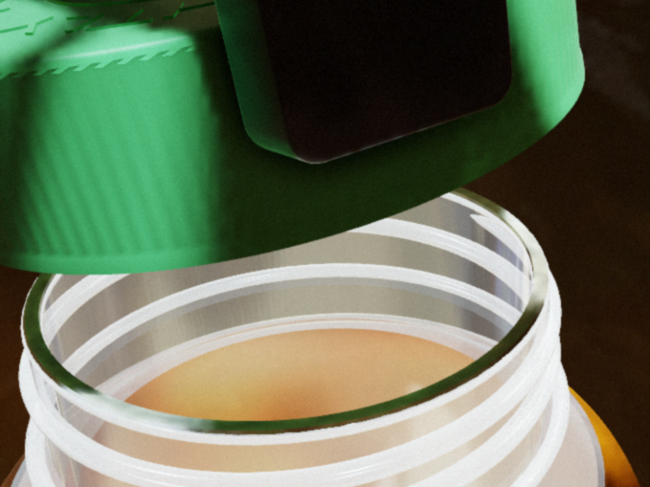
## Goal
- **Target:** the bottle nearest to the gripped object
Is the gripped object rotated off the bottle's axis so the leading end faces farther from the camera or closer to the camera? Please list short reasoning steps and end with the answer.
If it were straight, the gripped object would be seen about 69° from end-on
It's seen about 72° from end-on
Its tail end leans 72 - 69 = 3° farther from the camera, so its leading end points closer to the camera
So: closer
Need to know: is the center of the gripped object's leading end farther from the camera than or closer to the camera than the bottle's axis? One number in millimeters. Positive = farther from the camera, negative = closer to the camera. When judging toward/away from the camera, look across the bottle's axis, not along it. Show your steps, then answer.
Leading end at [272, 120], bottle at [293, 271]
Gap along the axis ≈ 19.1 mm
Pushed straight on, it lands at [289, 274]
Its miss has a component of 2.5 px closer to the camera
Scale that way ≈ 4.05 px/mm
Offset = 2.5 / 4.05 = 0.6 mm
So: -0.6
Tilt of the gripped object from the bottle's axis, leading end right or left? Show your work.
Leading end at [272, 120]
10 mm back along its center line: [247, 32]
If it were straight, that would be at [261, 31]
The difference has a component of 14.5 px left
At about 9.66 px/mm, that's 14.5 / 9.66 = 1.5 mm
Its tail end leans asin(1.5 / 10) = 9° that way, so its leading end points right
So: right
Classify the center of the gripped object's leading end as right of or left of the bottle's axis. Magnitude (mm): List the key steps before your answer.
Leading end at [272, 120], bottle at [293, 271]
Gap along the axis ≈ 19.1 mm
Pushed straight on, it lands at [289, 274]
Its miss has a component of 4.4 px left
Scale that way ≈ 8.66 px/mm
Offset = 4.4 / 8.66 = 0.5 mm
So: 0.5 mm left
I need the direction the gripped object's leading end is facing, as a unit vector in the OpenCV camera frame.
[0.18, 0.87, 0.46]
